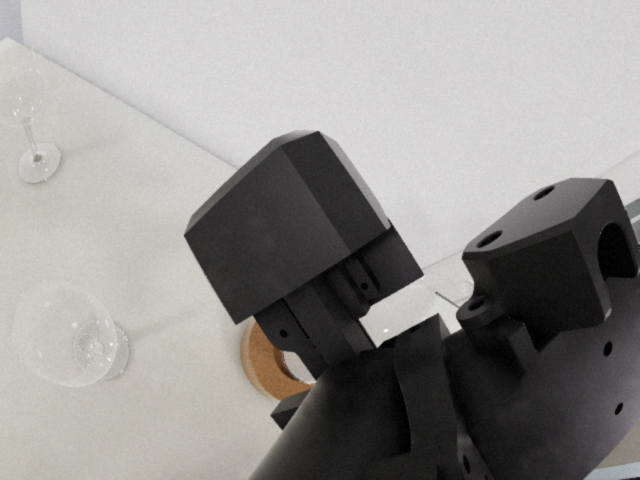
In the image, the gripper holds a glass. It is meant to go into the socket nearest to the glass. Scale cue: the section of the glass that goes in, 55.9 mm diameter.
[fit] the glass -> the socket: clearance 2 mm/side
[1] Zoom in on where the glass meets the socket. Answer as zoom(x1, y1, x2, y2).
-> zoom(180, 180, 480, 480)
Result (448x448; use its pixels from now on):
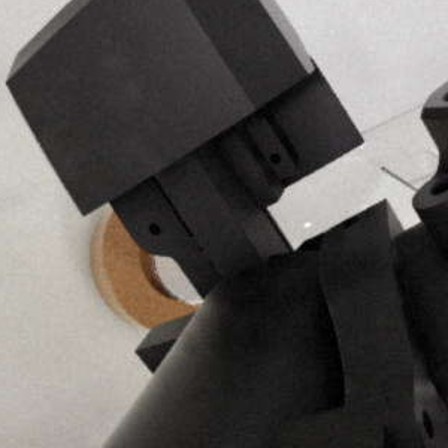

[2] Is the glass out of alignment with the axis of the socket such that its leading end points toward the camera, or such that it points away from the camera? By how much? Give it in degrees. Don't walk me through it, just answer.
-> 0 deg

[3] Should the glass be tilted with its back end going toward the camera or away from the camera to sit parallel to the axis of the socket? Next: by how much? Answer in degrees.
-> 0 deg

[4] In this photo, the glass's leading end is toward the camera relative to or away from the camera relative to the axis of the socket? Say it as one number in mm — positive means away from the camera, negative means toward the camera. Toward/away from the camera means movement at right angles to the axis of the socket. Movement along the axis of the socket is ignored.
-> -7.3

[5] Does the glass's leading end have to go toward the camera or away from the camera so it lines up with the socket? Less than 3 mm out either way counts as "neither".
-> away
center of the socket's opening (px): (183, 254)
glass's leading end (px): (196, 257)
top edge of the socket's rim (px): (175, 208)
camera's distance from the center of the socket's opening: 29.2 cm
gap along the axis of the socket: 28.9 mm
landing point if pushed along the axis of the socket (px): (174, 260)
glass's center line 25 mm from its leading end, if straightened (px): (218, 253)
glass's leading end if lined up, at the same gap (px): (206, 250)
